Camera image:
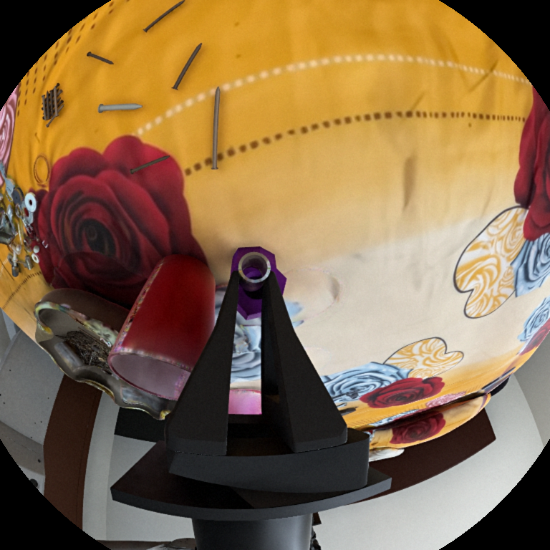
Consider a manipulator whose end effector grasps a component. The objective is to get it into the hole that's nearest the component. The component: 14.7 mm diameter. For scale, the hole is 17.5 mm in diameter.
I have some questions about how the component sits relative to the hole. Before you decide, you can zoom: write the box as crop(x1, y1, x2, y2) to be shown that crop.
crop(200, 220, 300, 320)
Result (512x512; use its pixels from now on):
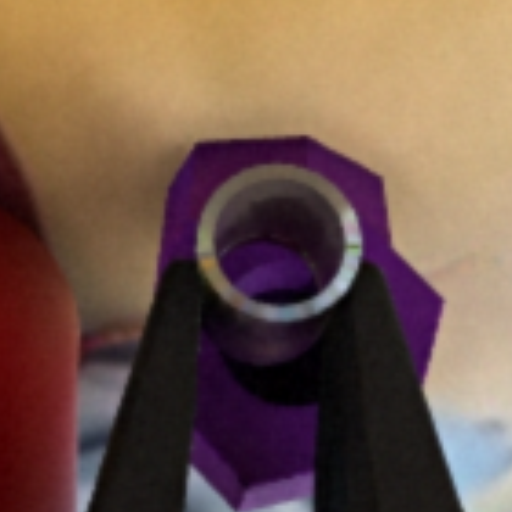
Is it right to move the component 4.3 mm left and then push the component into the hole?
No. That move goes the wrong way. Swing the component's back end 3 deg farther from the camera, pivoting on its leading end. Shift the component 4.3 mm right. Then guide it straight in.
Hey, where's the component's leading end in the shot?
(262, 296)
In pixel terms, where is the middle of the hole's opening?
(292, 332)
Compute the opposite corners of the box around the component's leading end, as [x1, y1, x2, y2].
[193, 230, 331, 364]
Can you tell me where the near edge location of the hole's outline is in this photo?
(272, 404)
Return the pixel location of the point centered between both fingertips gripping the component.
(267, 283)
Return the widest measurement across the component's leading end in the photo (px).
139
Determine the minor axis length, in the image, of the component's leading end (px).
133
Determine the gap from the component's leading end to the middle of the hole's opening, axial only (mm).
10.5
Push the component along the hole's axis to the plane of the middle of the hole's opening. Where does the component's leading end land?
(256, 324)
